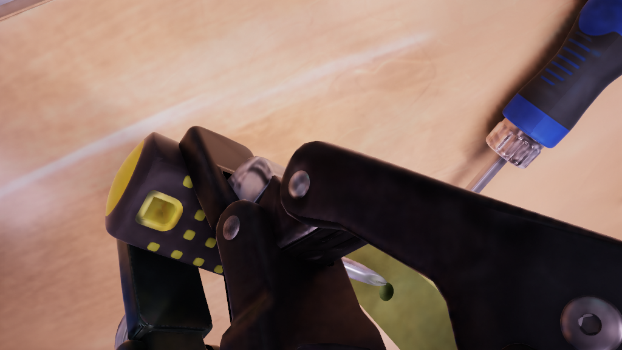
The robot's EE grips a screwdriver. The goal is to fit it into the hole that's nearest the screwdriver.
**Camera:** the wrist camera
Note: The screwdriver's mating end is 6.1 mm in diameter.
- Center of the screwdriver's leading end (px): [385, 283]
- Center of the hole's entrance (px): [386, 291]
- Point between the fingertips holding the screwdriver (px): [184, 188]
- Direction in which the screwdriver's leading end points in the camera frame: [0.79, 0.40, 0.45]
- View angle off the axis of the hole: 39 degrees
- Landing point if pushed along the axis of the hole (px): [388, 283]
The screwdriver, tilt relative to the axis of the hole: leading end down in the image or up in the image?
Down
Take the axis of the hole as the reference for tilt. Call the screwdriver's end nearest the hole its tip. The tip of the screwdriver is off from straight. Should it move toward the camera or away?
away
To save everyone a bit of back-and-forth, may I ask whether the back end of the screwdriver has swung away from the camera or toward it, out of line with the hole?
Away
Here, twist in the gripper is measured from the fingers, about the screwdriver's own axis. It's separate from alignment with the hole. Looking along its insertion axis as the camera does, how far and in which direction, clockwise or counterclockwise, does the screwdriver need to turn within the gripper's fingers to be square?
It needs to turn 24° clockwise in the fingers.
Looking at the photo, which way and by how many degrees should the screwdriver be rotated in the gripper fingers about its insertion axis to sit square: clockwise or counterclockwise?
clockwise, 24°
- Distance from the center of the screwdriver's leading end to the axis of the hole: 3.0 mm
